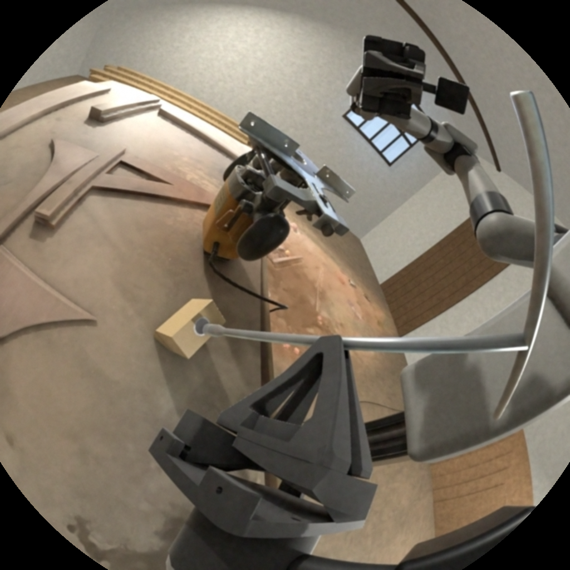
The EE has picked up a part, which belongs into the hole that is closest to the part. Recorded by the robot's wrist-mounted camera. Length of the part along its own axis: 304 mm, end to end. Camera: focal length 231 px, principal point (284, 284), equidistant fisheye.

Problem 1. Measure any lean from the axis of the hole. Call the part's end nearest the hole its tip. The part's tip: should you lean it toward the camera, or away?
toward

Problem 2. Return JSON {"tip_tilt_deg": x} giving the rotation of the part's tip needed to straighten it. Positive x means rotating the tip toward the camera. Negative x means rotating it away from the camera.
{"tip_tilt_deg": 9}

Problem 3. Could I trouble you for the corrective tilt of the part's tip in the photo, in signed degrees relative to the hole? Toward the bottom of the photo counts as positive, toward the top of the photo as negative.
-3°

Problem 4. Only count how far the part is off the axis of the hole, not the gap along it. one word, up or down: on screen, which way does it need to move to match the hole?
up

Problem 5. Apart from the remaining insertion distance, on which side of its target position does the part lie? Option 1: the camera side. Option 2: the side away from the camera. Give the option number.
2

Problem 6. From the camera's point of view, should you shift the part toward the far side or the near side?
The near side

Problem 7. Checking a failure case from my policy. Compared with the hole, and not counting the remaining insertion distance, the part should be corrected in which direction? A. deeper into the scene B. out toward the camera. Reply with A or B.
B
